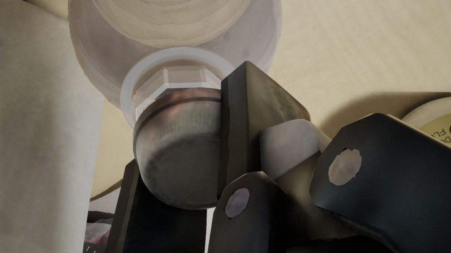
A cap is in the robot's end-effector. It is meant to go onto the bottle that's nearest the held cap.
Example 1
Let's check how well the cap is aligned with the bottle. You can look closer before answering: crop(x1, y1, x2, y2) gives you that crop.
crop(70, 0, 280, 210)
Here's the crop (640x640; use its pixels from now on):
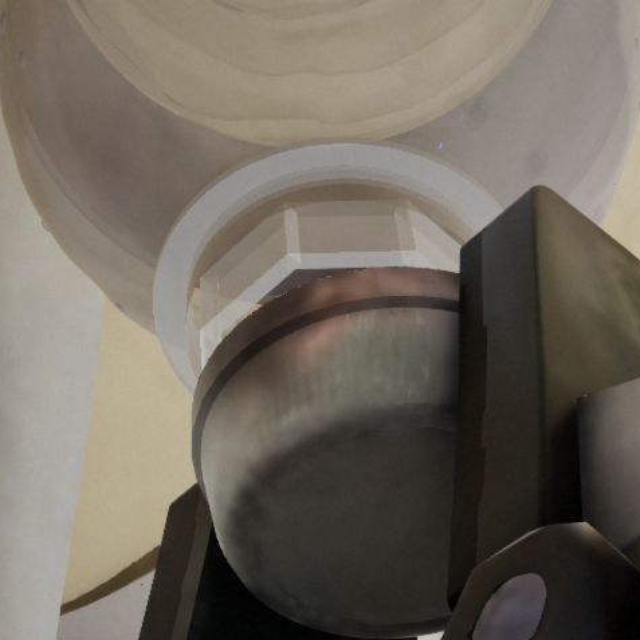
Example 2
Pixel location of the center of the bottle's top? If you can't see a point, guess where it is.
(350,375)
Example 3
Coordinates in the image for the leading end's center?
(388,418)
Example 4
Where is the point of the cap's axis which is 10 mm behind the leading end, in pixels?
(400,517)
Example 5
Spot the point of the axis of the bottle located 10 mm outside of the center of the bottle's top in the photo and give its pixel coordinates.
(358,459)
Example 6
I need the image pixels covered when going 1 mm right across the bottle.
12.8
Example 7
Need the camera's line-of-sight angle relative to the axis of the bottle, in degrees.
38
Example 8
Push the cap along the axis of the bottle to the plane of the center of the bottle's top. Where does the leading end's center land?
(383,374)
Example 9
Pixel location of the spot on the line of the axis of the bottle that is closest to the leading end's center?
(354,420)
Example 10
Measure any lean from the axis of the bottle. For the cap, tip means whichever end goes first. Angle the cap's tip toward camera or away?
away
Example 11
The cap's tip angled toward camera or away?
toward
